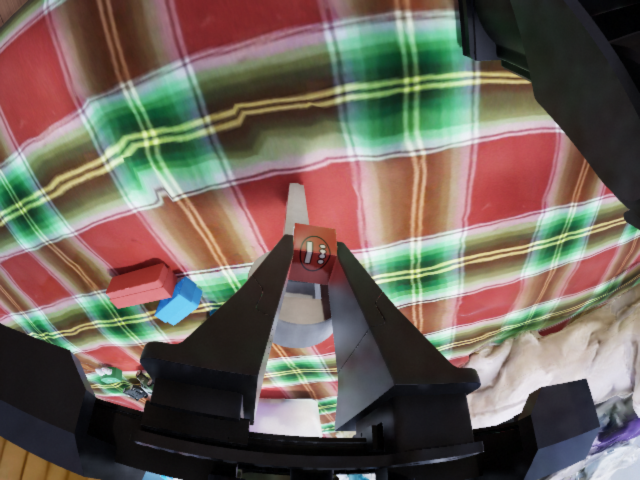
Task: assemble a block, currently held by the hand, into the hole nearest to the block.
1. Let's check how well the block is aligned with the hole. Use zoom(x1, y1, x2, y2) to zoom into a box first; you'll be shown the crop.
zoom(250, 220, 360, 330)
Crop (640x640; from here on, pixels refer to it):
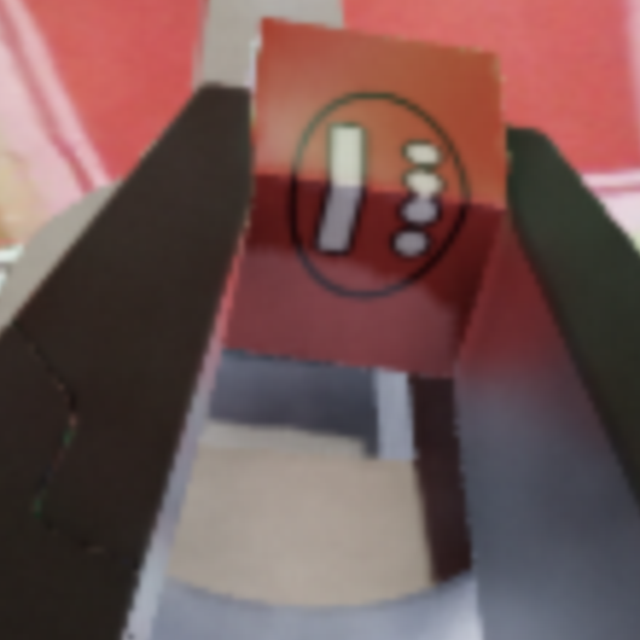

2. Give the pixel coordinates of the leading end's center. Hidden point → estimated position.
[336, 282]

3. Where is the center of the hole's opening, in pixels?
[286, 359]

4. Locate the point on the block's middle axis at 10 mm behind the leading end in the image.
[361, 185]

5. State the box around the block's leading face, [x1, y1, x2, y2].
[211, 189, 456, 382]

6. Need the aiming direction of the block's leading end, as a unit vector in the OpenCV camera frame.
[-0.20, 0.75, 0.63]

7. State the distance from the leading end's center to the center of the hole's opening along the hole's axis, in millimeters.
5

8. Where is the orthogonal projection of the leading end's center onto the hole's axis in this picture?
[297, 314]

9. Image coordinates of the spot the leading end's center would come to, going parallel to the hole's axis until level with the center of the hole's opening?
[325, 327]

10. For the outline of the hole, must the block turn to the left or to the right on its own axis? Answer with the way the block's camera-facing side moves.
Right

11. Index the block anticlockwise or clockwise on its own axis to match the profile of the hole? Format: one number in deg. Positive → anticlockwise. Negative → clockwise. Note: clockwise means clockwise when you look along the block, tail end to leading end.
3

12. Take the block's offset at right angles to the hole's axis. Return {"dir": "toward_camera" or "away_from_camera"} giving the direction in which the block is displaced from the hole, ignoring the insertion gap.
{"dir": "away_from_camera"}

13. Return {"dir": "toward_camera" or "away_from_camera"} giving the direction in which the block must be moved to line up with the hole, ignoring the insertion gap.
{"dir": "toward_camera"}

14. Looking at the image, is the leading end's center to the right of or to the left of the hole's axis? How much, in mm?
2 mm right

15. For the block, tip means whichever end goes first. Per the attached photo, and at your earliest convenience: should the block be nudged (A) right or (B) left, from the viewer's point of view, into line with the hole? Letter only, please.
B

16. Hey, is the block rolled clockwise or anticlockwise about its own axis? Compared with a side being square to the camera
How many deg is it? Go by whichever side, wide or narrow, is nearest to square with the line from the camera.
9° anticlockwise
